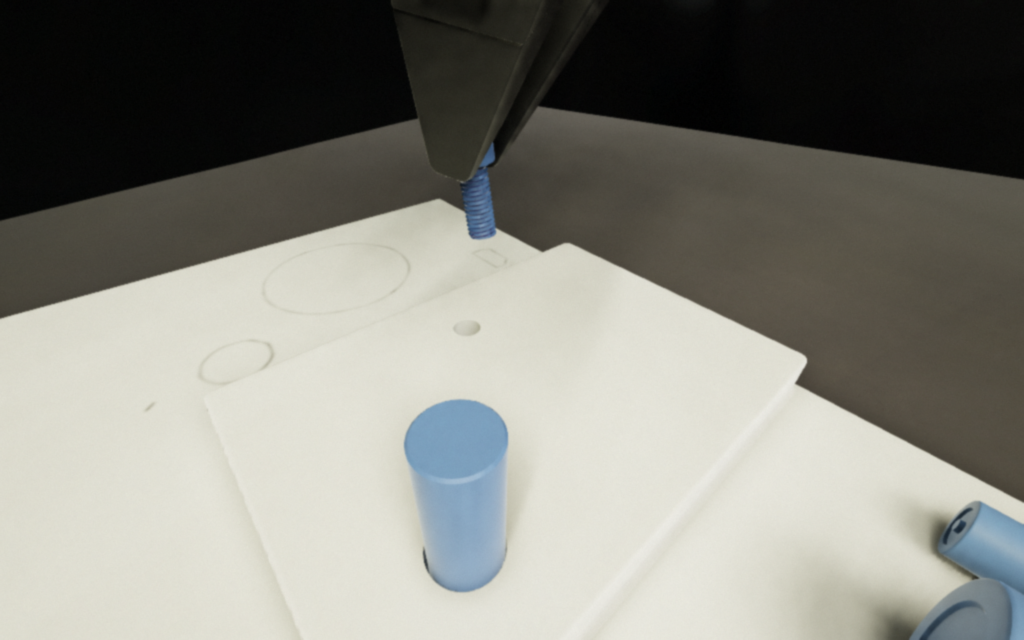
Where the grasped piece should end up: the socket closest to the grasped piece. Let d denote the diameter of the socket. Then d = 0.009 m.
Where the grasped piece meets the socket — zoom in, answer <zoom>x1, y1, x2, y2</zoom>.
<zoom>340, 120, 610, 390</zoom>
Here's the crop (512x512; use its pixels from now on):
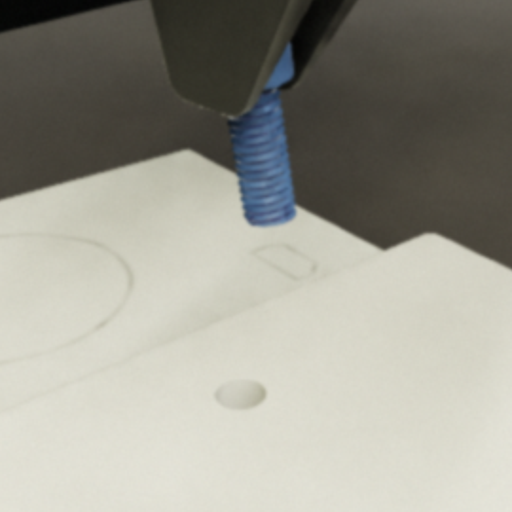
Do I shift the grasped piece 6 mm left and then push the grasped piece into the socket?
No. Tilt the grasped piece's top 7° right and 4° towards the camera, pivoting on its lower end. Then make that move, and push it straight in.
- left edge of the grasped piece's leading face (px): (243, 220)
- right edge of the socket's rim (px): (265, 392)
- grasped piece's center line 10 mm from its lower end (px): (260, 153)
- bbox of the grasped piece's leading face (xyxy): [244, 206, 296, 227]
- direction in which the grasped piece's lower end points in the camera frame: [0.11, 0.83, 0.55]
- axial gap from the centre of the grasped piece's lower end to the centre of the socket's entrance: 34 mm
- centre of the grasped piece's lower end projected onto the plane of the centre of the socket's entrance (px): (274, 391)
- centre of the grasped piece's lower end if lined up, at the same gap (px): (231, 217)
